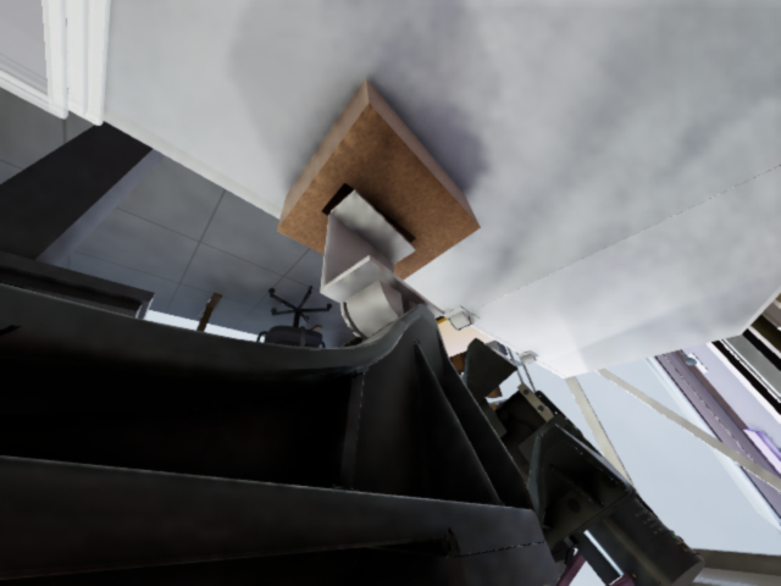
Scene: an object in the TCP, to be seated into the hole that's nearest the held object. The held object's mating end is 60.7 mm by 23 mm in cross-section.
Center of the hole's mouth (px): (372, 225)
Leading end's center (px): (376, 231)
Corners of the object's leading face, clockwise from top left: (328, 212), (355, 188), (416, 247), (391, 263)
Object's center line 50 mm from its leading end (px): (381, 292)
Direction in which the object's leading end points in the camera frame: [-0.09, -0.80, 0.59]
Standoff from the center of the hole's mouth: 3.7 mm
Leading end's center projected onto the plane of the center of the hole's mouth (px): (375, 228)
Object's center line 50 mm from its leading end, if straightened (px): (382, 293)
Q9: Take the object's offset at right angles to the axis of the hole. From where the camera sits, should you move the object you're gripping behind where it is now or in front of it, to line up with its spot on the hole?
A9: In front
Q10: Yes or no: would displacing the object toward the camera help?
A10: Yes
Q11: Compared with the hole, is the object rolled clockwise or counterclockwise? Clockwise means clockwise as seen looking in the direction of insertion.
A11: Clockwise
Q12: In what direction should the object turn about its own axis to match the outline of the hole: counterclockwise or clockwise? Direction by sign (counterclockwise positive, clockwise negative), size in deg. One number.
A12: +6
